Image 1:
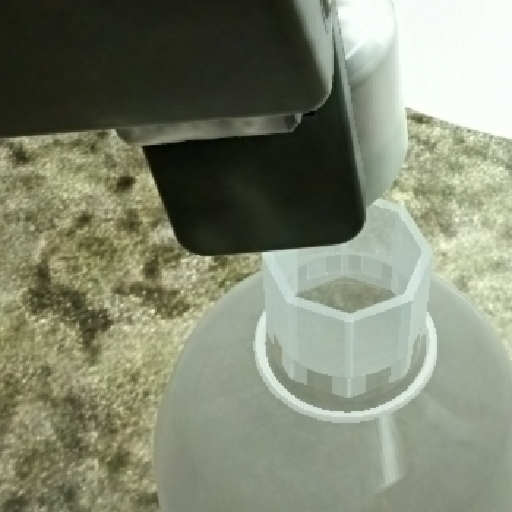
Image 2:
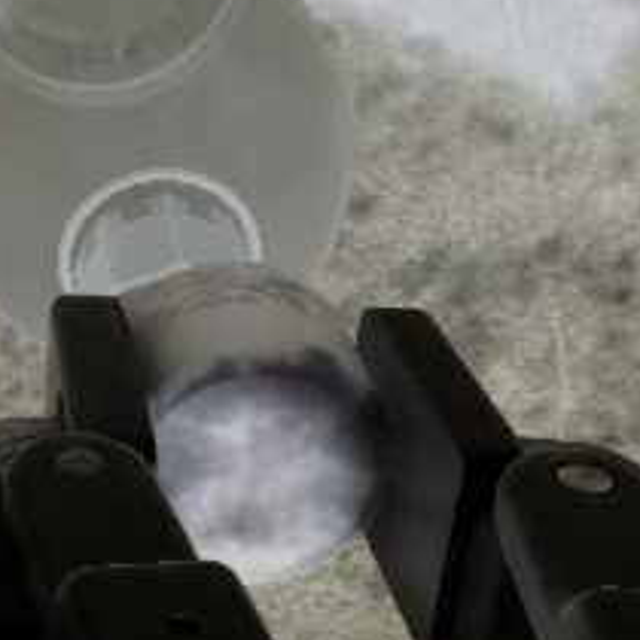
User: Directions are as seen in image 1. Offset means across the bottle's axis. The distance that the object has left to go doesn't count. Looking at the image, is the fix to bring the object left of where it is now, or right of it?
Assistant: The fix is to bring it right.

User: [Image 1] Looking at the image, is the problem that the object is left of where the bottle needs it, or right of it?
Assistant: It's left of it.

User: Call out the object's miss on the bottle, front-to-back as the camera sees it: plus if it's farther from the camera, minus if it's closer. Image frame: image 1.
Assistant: +3 mm

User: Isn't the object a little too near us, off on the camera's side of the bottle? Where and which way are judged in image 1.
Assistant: No

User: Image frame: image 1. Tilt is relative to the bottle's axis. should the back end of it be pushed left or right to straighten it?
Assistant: right

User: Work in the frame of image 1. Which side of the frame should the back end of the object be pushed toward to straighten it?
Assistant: Right

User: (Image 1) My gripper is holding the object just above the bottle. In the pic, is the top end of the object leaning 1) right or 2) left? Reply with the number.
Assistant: 2
